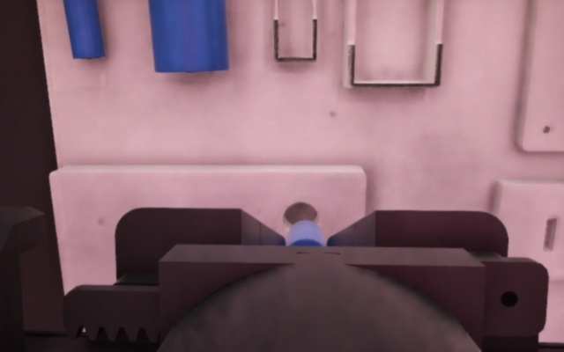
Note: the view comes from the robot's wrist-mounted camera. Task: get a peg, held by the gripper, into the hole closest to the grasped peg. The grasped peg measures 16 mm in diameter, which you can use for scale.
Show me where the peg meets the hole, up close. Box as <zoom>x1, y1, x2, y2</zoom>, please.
<zoom>250, 160, 370, 280</zoom>
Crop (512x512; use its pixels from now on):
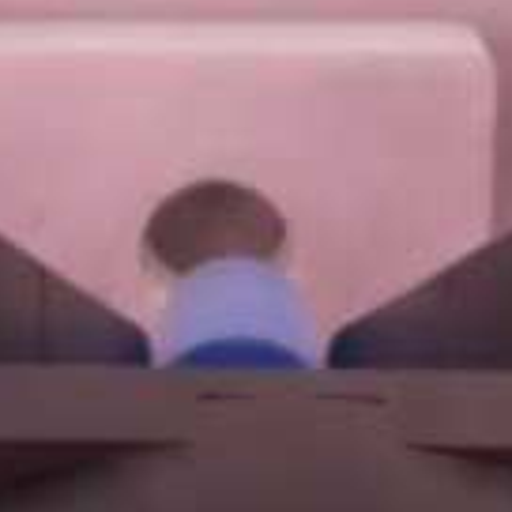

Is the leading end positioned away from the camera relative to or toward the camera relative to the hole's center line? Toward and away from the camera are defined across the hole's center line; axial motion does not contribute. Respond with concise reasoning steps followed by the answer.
Leading end at (235, 333), hole at (216, 254)
Gap along the axis ≈ 19.9 mm
Pushed straight in, it lands at (232, 267)
Its miss has a component of 13.2 px away from the camera
Scale that way ≈ 8.45 px/mm
Offset = 13.2 / 8.45 = 1.6 mm
=> away

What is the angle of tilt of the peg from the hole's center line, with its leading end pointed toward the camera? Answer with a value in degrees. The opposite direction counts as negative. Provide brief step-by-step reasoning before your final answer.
If it were straight, the peg would be seen about 22° from end-on
It's seen about 9° from end-on
Its tail end leans 22 - 9 = 13° toward the camera, so its leading end points away from the camera
=> -13

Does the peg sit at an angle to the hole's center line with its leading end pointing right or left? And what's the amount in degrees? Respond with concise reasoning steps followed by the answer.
Leading end at (235, 333)
10 mm back along its center line: (236, 350)
If it were straight, that would be at (237, 371)
The difference has a component of 0.6 px left
At about 10.25 px/mm, that's 0.6 / 10.25 = 0.1 mm
Its tail end leans asin(0.1 / 10) = 1° that way, so its leading end points right
=> right, 1 degree

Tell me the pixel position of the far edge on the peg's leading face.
(239, 411)

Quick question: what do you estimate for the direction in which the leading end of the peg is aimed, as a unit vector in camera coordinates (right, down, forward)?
[0.04, -0.03, 1.00]

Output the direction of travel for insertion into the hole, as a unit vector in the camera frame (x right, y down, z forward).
[0.03, -0.25, 0.97]

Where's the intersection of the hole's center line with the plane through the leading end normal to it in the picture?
(218, 320)
